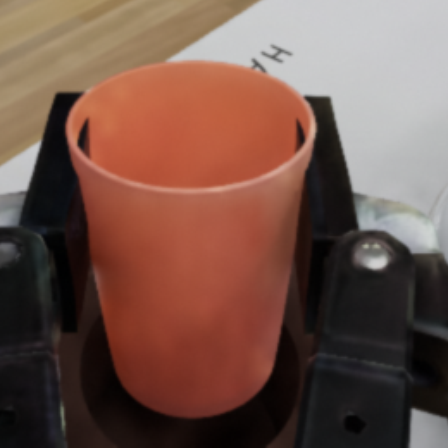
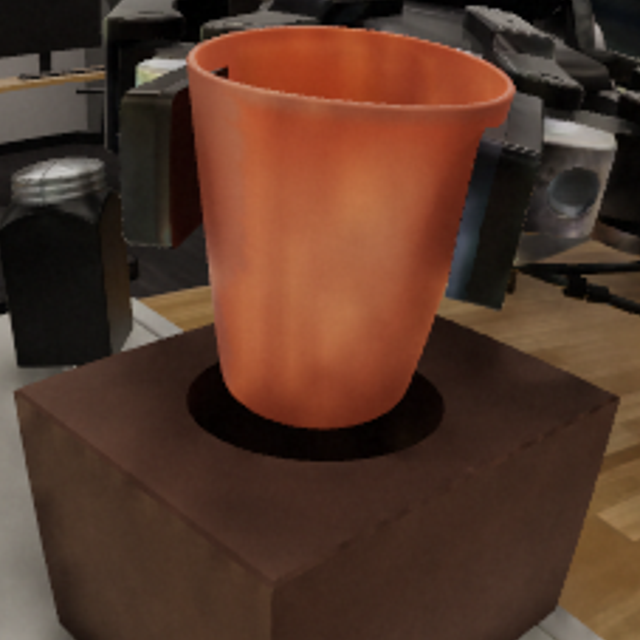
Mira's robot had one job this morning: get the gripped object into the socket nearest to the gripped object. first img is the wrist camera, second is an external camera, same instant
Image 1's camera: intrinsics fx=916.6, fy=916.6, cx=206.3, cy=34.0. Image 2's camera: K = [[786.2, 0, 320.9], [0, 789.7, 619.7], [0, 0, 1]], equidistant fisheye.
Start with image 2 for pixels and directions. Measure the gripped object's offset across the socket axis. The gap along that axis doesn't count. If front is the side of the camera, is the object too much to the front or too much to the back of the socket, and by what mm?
Too much to the back, 0.9 mm.
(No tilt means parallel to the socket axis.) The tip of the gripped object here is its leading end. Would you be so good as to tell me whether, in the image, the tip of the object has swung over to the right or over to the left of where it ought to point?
It has swung 3° over to the left.
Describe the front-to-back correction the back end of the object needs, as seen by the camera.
Leaning away from the camera
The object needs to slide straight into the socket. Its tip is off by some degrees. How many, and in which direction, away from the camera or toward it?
12 degrees, away from the camera.
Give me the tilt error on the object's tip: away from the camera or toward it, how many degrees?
Away from the camera, 12°
